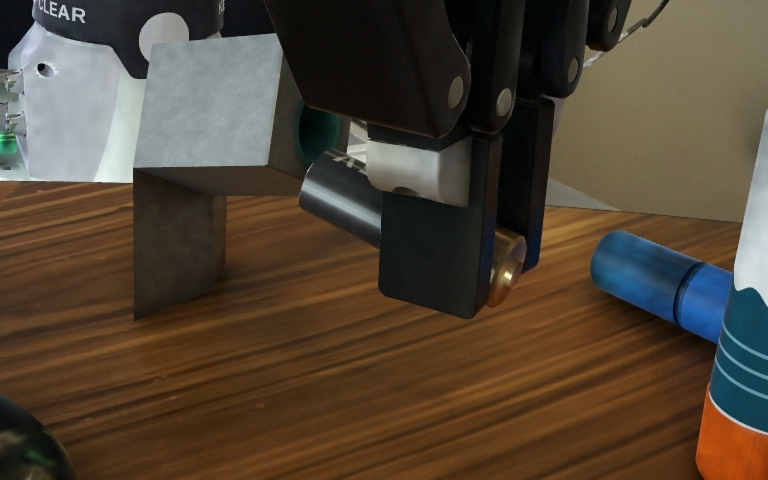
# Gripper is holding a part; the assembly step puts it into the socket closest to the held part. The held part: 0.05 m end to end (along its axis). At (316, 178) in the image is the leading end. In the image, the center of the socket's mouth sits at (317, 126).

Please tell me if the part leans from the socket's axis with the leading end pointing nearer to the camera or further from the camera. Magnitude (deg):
Nearer, 6 degrees

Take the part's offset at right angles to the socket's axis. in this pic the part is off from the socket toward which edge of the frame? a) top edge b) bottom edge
b

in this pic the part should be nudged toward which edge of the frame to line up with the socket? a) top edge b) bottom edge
a

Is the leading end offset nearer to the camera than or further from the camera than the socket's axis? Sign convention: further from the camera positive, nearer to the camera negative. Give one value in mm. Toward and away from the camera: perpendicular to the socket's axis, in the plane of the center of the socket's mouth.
-8.3

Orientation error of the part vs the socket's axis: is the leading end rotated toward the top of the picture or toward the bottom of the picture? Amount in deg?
Up, 23 degrees

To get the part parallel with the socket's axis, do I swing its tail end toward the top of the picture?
Yes

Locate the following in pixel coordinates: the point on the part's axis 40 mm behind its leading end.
(476, 254)

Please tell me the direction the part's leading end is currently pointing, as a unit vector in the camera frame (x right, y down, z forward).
[-0.83, -0.41, 0.39]

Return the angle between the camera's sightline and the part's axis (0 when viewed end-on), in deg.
63 degrees

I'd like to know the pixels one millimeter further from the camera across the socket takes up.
2.6

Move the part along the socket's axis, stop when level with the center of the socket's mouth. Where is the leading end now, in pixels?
(297, 178)

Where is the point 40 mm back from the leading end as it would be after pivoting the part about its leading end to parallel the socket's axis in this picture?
(481, 176)
